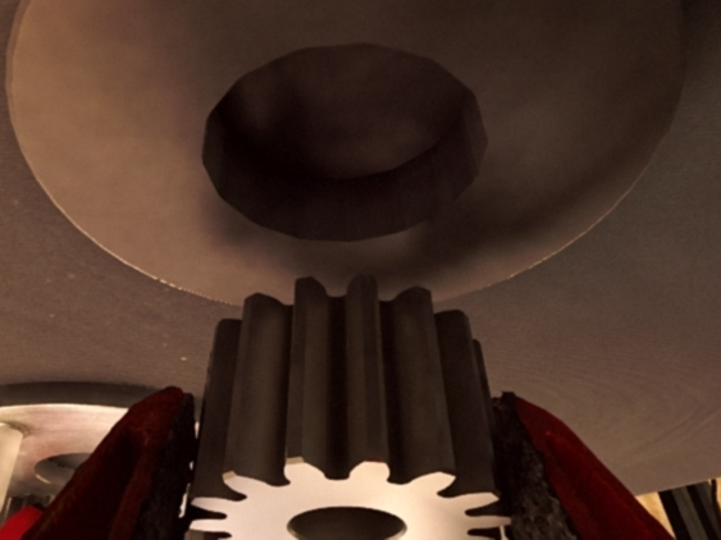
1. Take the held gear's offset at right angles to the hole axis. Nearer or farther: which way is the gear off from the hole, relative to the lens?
Farther

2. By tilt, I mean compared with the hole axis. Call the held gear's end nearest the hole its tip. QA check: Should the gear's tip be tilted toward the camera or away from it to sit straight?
The tip should be tilted 5° toward the camera.

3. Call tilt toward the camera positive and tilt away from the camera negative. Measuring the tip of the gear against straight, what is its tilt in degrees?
-5°

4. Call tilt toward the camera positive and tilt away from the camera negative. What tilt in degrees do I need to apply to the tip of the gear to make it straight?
+5°

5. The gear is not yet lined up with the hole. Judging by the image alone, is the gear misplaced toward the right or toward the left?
Toward the left

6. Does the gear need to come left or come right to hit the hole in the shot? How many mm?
Right, 2 mm

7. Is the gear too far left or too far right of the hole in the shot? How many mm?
Left, 2 mm

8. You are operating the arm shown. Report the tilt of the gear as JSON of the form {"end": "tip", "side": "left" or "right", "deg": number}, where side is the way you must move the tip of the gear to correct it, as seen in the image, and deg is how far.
{"end": "tip", "side": "left", "deg": 2}
